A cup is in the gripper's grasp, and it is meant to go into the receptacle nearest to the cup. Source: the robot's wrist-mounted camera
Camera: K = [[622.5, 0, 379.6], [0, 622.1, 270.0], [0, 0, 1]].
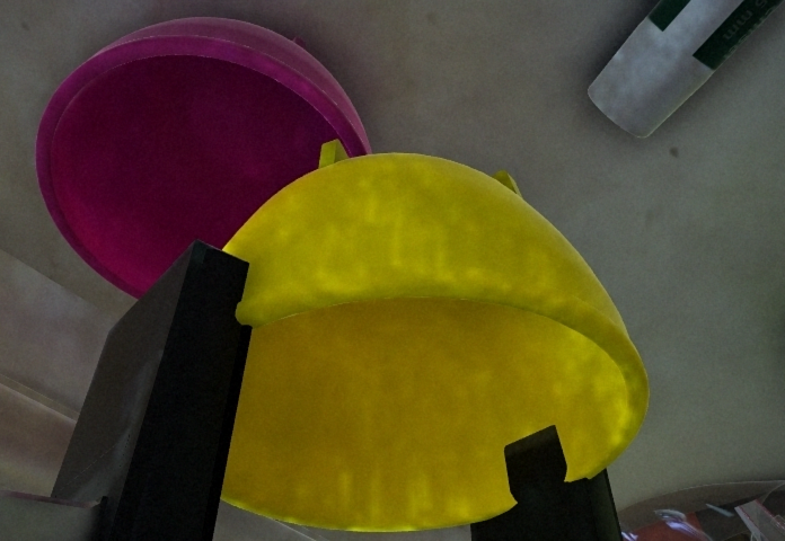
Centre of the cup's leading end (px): (389, 245)
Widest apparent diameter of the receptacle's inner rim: 326 px
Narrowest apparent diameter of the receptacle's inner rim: 250 px
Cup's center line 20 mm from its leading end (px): (395, 347)
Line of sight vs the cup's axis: 45 deg
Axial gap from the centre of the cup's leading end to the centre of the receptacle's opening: 11.9 mm
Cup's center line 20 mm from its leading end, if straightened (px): (389, 336)
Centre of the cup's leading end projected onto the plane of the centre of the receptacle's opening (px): (389, 203)
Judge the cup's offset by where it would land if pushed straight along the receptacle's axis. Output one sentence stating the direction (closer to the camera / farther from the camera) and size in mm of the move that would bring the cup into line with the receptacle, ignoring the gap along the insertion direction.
Move it 8.2 mm farther from the camera.
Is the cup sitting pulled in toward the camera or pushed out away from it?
Pulled in toward the camera, 8.2 mm.
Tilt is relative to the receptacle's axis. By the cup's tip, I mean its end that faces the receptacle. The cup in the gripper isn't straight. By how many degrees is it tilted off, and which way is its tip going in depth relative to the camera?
6°, tip toward the camera
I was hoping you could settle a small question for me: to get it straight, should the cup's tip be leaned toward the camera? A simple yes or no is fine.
No
